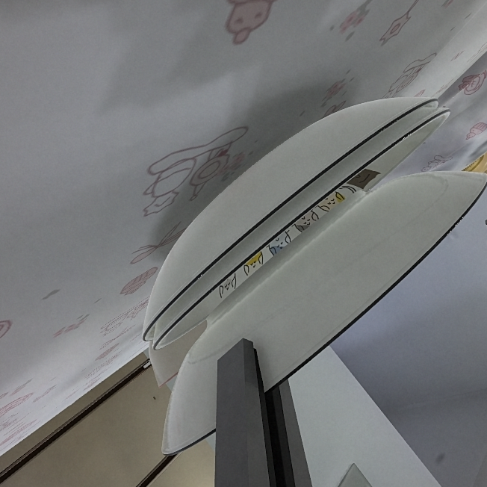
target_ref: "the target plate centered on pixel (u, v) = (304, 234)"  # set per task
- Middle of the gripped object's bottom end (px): [285, 254]
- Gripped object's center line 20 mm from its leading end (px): [309, 283]
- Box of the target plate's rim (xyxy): [160, 115, 444, 346]
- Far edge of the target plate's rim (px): [305, 241]
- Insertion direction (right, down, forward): [-0.62, -0.77, 0.14]
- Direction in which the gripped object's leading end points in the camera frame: [-0.64, -0.76, 0.15]
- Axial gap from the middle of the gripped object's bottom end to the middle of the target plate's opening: 3.0 mm
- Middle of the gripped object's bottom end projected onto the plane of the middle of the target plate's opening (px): [282, 250]

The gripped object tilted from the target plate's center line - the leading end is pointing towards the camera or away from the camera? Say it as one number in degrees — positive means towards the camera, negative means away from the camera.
-1

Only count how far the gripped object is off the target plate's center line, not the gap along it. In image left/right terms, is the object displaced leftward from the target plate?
Yes
